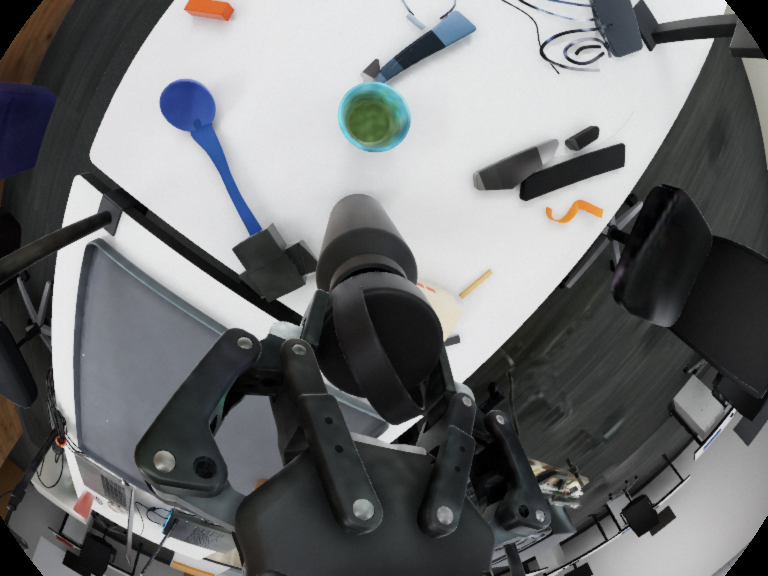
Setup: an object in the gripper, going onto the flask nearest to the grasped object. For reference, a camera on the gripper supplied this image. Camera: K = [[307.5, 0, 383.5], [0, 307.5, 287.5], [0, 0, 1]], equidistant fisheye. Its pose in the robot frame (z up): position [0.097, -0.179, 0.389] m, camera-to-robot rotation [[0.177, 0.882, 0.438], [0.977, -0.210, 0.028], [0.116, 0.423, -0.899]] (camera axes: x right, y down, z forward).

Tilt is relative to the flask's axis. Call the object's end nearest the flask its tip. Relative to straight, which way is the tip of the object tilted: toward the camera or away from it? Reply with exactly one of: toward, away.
away

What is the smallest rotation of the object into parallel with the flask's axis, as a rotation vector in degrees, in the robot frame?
[1, 3, 0]

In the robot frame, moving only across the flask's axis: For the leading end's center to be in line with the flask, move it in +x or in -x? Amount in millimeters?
2.6 mm +x

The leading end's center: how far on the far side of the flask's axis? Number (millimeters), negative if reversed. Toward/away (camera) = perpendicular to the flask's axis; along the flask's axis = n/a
-2.6

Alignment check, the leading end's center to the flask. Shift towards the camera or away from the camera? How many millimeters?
2.6 mm away

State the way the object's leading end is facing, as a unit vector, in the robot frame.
[0.06, -0.01, -1.00]

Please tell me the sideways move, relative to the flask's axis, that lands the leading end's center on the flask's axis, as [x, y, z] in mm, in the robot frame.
[2.6, -0.1, 0.0]
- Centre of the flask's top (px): [371, 303]
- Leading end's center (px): [375, 326]
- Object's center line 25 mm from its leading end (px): [380, 353]
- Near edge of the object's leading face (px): [366, 272]
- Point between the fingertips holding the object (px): [375, 324]
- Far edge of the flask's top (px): [377, 338]
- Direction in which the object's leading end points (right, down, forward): [-0.12, -0.37, 0.92]
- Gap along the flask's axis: 31.0 mm
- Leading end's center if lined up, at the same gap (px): [376, 330]
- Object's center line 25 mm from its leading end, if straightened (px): [380, 356]
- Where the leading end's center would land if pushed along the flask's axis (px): [370, 299]
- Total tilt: 4°
